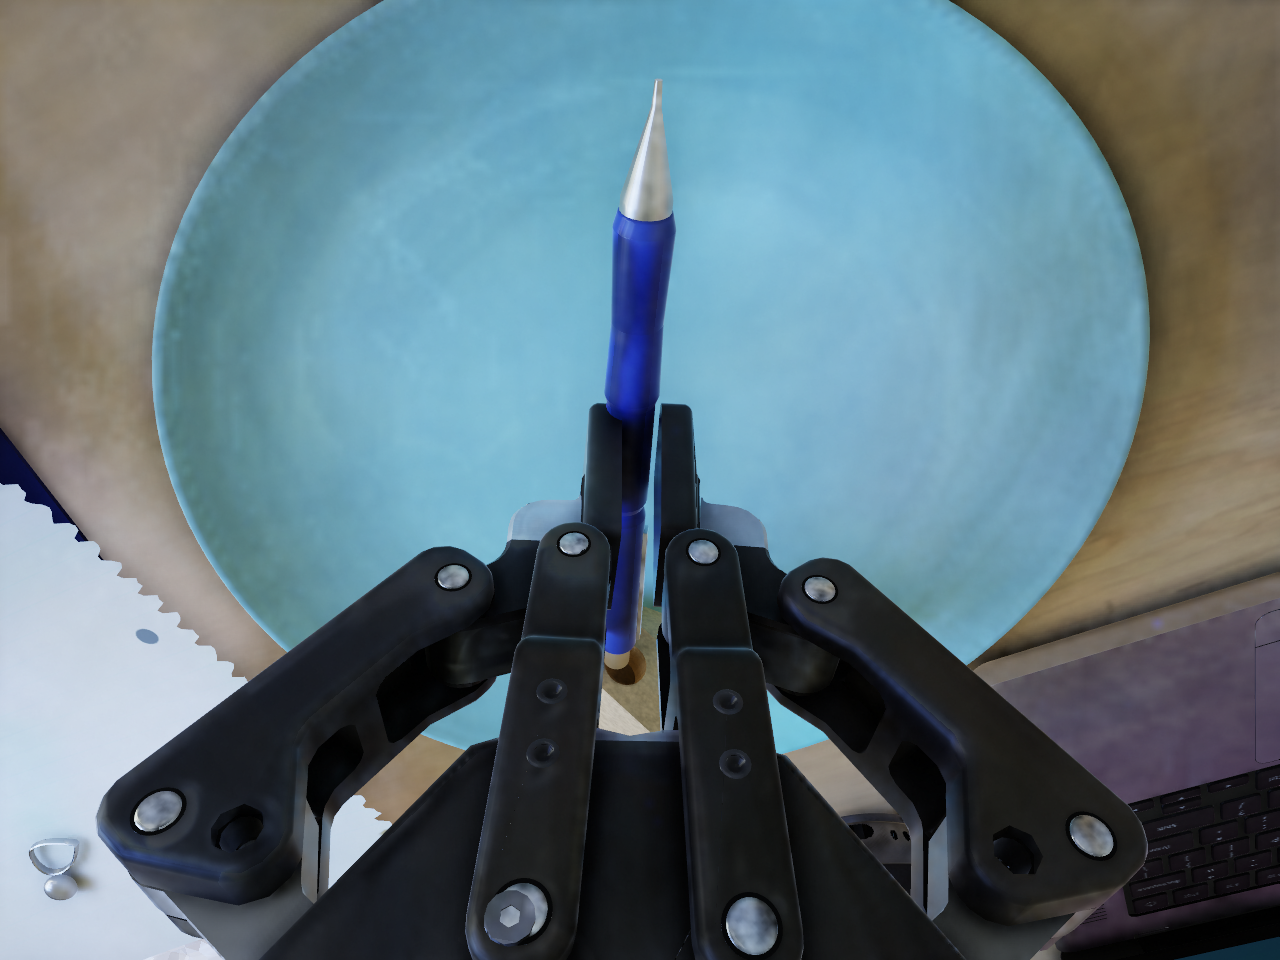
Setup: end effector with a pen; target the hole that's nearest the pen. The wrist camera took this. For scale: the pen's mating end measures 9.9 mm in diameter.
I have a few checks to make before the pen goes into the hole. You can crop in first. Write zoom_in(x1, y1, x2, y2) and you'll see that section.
zoom_in(560, 580, 680, 700)
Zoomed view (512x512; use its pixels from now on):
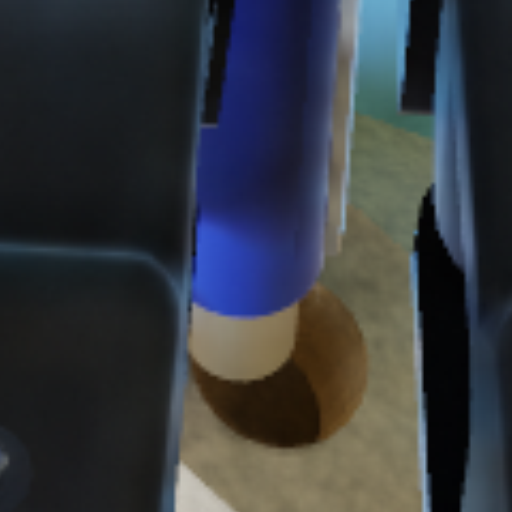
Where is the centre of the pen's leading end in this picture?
x=240, y=343
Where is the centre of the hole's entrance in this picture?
x=280, y=357
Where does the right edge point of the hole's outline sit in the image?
x=369, y=366
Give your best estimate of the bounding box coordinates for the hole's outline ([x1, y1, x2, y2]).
[189, 269, 369, 448]
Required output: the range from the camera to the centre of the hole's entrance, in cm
23.1 cm
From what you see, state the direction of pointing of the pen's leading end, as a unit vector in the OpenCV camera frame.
[-0.06, 0.75, 0.66]
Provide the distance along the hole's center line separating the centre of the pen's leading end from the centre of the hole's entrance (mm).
2 mm
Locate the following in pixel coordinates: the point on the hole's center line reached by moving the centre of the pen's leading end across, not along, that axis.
x=286, y=349
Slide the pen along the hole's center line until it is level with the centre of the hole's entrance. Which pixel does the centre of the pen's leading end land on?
x=233, y=352
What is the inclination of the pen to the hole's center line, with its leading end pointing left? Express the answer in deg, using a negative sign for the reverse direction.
-12
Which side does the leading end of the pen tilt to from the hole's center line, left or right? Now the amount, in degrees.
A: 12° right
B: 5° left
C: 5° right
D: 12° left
A
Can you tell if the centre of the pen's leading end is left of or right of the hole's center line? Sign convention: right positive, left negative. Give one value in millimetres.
-3
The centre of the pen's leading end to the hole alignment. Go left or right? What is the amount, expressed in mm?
Right, 3 mm
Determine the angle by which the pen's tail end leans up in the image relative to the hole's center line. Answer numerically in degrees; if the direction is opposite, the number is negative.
16
